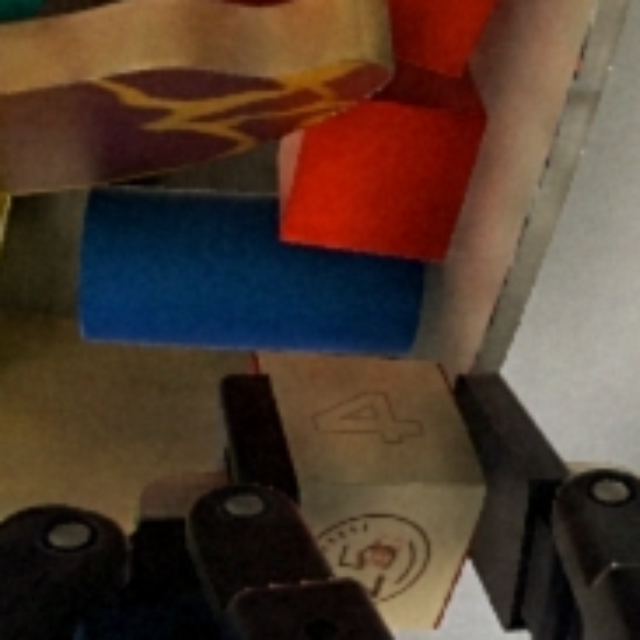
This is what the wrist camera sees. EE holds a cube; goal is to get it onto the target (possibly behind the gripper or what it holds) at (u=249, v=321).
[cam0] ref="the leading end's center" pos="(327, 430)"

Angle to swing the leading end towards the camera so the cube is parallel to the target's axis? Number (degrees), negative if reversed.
+6

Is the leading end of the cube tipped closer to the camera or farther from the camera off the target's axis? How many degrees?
farther, 6 degrees

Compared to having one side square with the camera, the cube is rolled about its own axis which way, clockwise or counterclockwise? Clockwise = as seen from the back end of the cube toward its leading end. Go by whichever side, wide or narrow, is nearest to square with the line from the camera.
clockwise

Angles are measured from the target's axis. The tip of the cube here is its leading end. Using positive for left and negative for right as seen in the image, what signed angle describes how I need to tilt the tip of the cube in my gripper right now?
-7°

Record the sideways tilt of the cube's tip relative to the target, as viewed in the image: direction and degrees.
Left, 7°

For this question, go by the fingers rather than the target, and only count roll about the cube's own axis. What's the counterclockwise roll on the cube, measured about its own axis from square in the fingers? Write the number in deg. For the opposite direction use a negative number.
-7

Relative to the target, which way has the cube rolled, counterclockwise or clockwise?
clockwise

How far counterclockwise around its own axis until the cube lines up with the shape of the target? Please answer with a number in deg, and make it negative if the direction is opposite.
+7
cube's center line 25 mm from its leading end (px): (356, 539)
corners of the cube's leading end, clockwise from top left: (250, 348), (440, 360), (395, 501), (218, 493)
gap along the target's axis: 30.6 mm
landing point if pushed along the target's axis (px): (321, 308)
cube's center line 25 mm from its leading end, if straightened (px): (332, 553)
